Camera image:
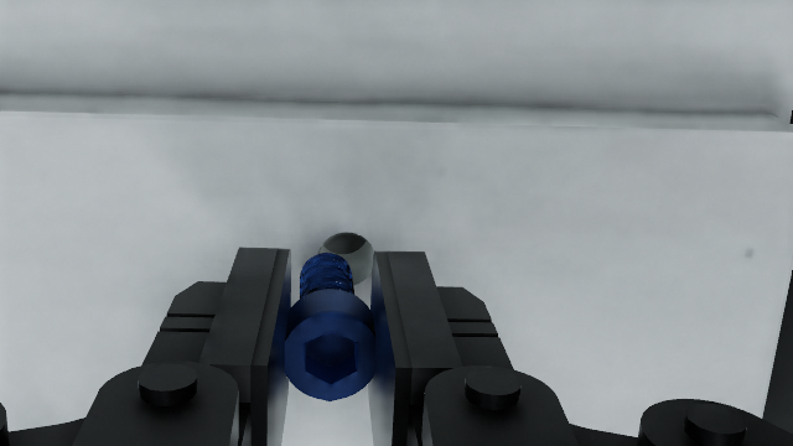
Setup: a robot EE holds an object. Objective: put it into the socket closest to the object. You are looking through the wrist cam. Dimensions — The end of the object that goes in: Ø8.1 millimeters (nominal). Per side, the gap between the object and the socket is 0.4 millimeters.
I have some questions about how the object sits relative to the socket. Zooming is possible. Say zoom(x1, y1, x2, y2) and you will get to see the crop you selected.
zoom(220, 180, 400, 360)
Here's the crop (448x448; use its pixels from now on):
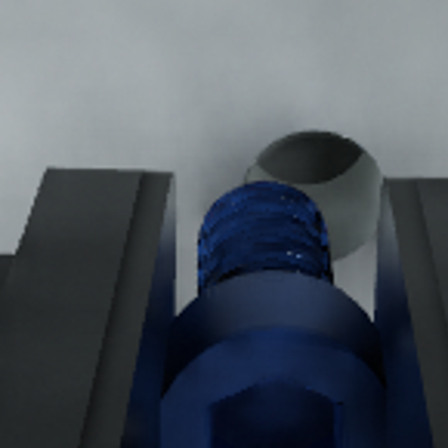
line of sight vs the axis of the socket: 21°
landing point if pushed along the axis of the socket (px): [262, 224]
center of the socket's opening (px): [314, 198]
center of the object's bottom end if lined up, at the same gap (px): [315, 211]
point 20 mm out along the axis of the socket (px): [328, 327]
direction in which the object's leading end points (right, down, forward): [-0.10, -0.32, 0.94]
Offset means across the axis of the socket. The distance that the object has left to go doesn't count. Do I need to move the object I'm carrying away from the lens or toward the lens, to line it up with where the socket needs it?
I need to move it toward the lens.
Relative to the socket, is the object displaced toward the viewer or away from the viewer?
Away from the viewer
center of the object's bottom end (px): [263, 237]
